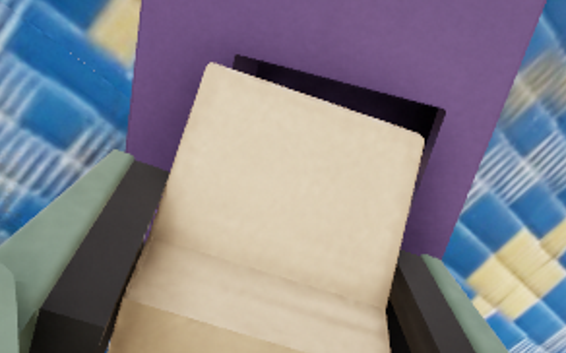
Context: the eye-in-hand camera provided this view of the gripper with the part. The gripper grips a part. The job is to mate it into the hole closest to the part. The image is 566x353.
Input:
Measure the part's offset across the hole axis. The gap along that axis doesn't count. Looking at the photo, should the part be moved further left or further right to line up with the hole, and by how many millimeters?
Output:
Further right, 4.0 mm

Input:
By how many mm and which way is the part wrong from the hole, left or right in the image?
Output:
4.0 mm left

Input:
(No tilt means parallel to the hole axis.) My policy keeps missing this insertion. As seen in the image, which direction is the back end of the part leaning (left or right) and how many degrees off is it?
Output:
Right, 15.7 degrees

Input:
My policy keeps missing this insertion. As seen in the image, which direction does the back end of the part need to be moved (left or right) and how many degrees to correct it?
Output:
Left, 15.7 degrees

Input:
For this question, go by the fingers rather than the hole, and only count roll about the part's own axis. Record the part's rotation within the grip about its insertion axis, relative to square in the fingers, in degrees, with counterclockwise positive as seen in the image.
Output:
+1.6°

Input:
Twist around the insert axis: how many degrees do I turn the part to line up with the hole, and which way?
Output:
6.8°, counterclockwise
